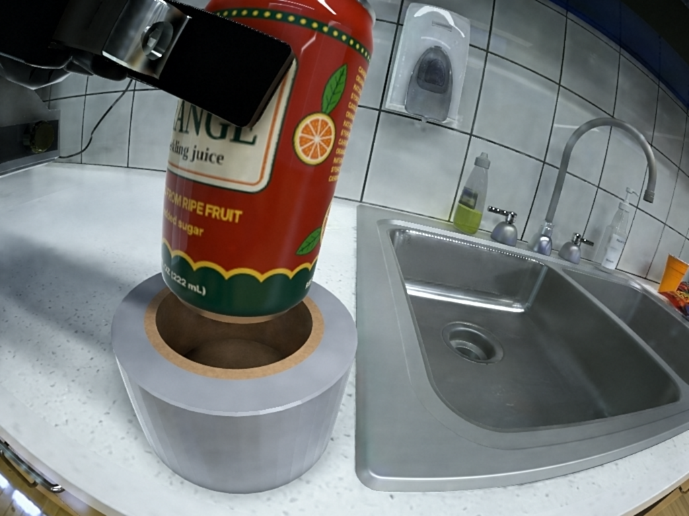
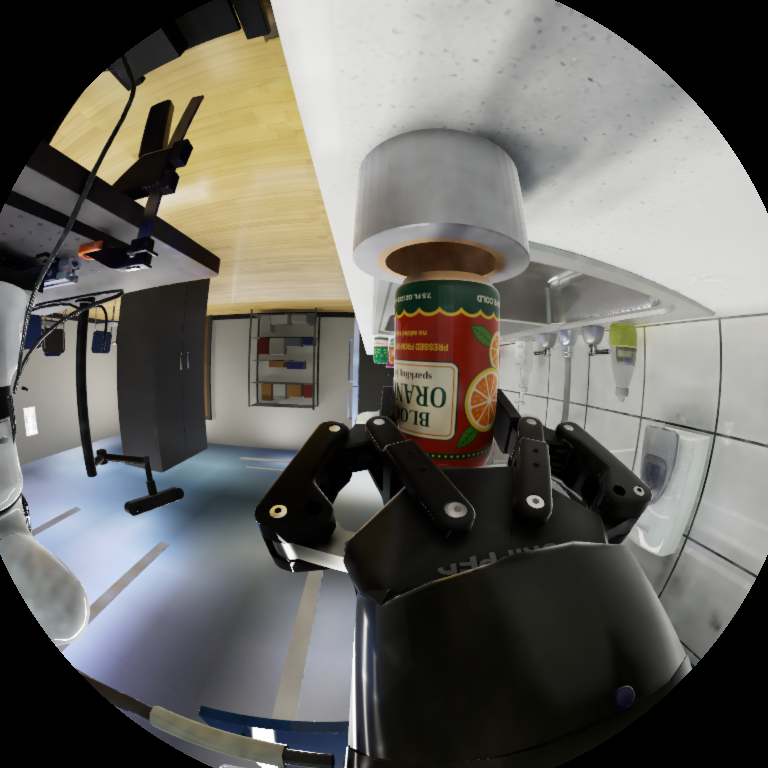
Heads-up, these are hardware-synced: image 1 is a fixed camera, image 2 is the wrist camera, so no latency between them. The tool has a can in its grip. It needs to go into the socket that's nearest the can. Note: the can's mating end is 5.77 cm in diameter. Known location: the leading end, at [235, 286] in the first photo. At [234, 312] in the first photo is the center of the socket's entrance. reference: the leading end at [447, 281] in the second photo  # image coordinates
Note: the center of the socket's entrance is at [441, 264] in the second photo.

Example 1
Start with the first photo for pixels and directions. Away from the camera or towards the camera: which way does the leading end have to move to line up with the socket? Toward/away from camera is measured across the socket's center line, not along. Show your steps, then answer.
The first photo: leading end at [235, 286], socket at [234, 312]
The second photo: leading end at [447, 281], socket at [441, 264]
Let g be the gap along the axis, d the offset away from the first photo's camera, and s the offset to the right in the first photo
s ≈ 0.1 mm
In the first photo it looks 10.0 mm out along the axis: 0.82 g + 0.57 d = 10.0
In the second photo it looks 3.2 mm across the axis (right is positive): 0.99 d + 0.1 s = 3.2
Solving: g = 10.0 mm, d = 3.2 mm
=> Towards
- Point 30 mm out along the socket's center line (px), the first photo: [236, 241]
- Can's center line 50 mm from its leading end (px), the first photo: [254, 156]
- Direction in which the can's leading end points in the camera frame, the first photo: [-0.25, 0.90, 0.36]
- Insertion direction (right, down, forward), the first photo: [-0.19, 0.91, 0.37]
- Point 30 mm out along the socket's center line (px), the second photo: [441, 316]
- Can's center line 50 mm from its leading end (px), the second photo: [446, 370]
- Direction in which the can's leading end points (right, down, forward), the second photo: [0.02, -0.99, -0.12]
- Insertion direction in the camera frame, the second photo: [0.03, -1.00, -0.06]
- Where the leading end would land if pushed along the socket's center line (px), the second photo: [447, 264]
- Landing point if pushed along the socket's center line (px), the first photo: [234, 308]
